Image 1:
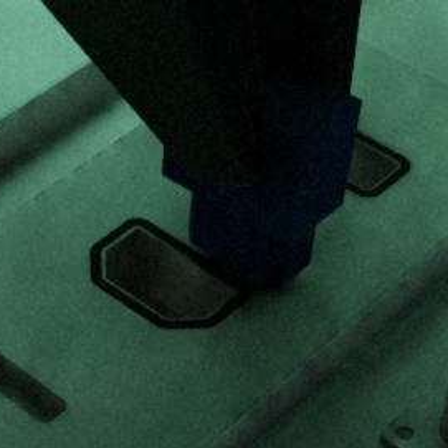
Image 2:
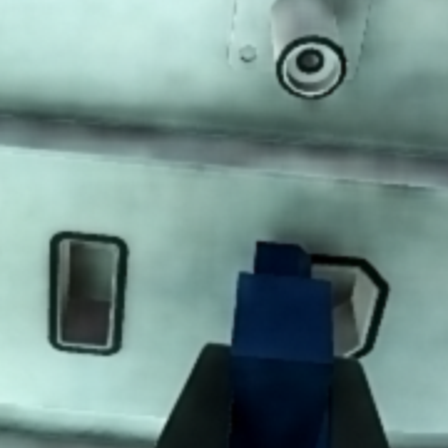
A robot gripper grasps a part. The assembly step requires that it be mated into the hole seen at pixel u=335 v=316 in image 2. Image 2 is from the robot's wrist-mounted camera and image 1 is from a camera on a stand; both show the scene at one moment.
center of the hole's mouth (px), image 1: [161, 277]
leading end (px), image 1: [244, 249]
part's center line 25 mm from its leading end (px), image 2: [273, 414]
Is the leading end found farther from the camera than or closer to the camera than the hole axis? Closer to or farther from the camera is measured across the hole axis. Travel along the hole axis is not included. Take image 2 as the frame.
closer
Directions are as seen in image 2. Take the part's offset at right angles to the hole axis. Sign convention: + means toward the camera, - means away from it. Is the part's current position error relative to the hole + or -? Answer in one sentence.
The error is +.
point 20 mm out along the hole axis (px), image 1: [160, 162]
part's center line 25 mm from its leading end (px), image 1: [264, 93]
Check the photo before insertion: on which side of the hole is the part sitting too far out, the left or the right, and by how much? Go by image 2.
The left, 7.8 mm
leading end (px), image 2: [278, 290]
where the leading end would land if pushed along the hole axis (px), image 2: [277, 278]
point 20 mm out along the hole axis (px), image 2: [350, 412]
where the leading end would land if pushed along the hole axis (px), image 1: [243, 263]
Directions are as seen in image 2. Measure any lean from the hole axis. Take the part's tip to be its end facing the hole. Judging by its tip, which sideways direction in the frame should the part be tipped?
Left
